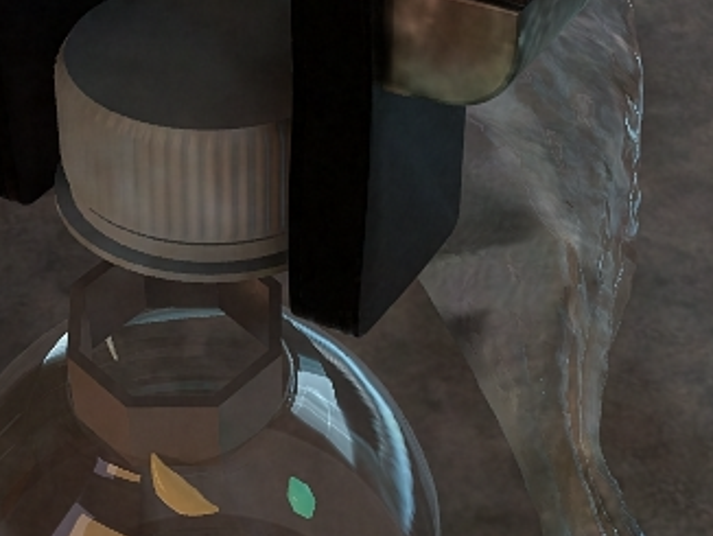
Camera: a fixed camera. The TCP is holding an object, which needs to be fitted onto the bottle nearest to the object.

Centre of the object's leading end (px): [215, 186]
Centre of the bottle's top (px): [175, 318]
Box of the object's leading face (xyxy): [55, 101, 372, 284]
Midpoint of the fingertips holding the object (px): [211, 210]
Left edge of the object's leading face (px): [55, 192]
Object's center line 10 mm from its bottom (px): [212, 100]
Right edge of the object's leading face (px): [371, 181]
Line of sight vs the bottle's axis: 36°
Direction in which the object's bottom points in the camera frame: [-0.06, 0.78, 0.63]
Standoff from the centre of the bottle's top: 24.5 mm
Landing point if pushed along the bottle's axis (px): [220, 331]
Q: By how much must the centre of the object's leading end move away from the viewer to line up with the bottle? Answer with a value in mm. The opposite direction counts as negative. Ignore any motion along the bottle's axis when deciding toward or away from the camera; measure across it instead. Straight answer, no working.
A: 2.0
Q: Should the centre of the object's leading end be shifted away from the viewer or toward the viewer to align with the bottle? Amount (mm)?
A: 2.0 mm away
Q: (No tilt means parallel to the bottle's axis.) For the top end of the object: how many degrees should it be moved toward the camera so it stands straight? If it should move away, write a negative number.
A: +15°
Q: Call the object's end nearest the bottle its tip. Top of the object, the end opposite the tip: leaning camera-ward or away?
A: Away
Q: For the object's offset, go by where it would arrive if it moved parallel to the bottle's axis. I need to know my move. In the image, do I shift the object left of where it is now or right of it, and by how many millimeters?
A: Left of it, 4.7 mm
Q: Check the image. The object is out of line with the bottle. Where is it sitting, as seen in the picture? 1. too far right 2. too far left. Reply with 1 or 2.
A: 1
